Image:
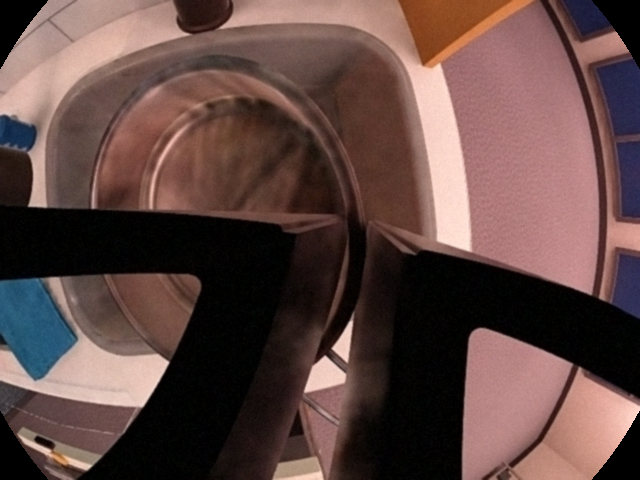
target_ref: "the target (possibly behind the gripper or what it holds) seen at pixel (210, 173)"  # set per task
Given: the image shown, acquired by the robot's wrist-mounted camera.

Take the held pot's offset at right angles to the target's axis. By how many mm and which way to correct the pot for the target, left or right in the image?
14 mm left
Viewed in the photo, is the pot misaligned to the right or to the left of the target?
Right
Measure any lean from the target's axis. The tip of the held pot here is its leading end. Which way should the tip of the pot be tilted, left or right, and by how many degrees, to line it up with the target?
Left, 22.7 degrees
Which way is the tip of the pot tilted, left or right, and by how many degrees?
Right, 22.7 degrees
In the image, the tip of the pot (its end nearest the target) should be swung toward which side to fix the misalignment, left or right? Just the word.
left
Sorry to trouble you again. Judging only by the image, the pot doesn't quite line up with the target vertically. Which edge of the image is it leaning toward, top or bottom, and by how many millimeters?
Bottom, 22 mm
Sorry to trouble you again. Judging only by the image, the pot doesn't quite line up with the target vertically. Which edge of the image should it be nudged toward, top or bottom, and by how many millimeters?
Top, 22 mm
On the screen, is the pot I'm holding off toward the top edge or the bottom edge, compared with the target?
bottom
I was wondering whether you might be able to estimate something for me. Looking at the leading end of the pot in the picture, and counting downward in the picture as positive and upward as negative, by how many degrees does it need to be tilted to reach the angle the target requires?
+7.5°
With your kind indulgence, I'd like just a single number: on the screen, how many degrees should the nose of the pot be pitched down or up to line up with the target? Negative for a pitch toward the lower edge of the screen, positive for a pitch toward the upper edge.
-7.5°
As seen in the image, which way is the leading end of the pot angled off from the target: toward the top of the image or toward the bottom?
top
